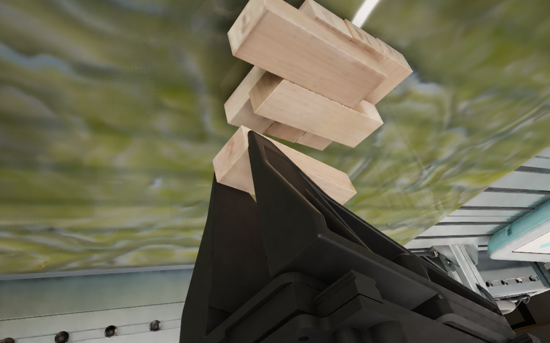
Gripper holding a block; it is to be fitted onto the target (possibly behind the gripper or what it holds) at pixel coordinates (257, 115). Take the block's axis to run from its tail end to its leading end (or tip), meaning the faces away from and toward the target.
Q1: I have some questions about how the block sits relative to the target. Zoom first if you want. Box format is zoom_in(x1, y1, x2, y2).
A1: zoom_in(140, 40, 380, 280)
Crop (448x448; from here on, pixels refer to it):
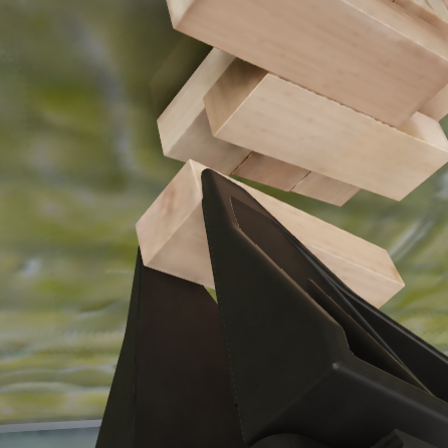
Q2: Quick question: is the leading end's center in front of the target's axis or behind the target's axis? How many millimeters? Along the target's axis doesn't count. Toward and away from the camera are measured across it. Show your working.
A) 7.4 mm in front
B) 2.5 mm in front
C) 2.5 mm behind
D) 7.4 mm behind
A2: Leading end at (271, 238), target at (219, 141)
Gap along the axis ≈ 32.8 mm
Pushed straight on, it lands at (245, 150)
Its miss has a component of 16.3 px away from the viewer
Scale that way ≈ 2.21 px/mm
Offset = 16.3 / 2.21 = 7.4 mm
Final answer: D
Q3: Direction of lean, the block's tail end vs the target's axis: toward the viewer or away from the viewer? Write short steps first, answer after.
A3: If it were straight, the block would be seen about 57° from end-on
It's seen about 48° from end-on
Its tail end leans 57 - 48 = 9° toward the viewer, so its leading end points away from the viewer
Final answer: toward
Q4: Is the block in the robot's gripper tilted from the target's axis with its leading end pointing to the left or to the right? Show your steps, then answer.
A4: Leading end at (271, 238)
10 mm back along its center line: (281, 264)
If it were straight, that would be at (280, 268)
The difference has a component of 2.5 px to the right
At about 3.73 px/mm, that's 2.5 / 3.73 = 0.7 mm
Its tail end leans asin(0.7 / 10) = 4° that way, so its leading end points to the left
Final answer: left
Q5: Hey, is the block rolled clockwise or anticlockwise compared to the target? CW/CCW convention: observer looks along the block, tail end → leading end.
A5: clockwise
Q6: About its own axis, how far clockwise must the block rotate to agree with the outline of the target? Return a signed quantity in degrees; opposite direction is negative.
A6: -4
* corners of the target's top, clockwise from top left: (209, 99), (277, 125), (228, 177), (161, 156)
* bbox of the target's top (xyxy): [161, 99, 277, 177]
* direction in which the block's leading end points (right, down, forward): [-0.26, -0.70, 0.66]
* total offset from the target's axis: 9.9 mm
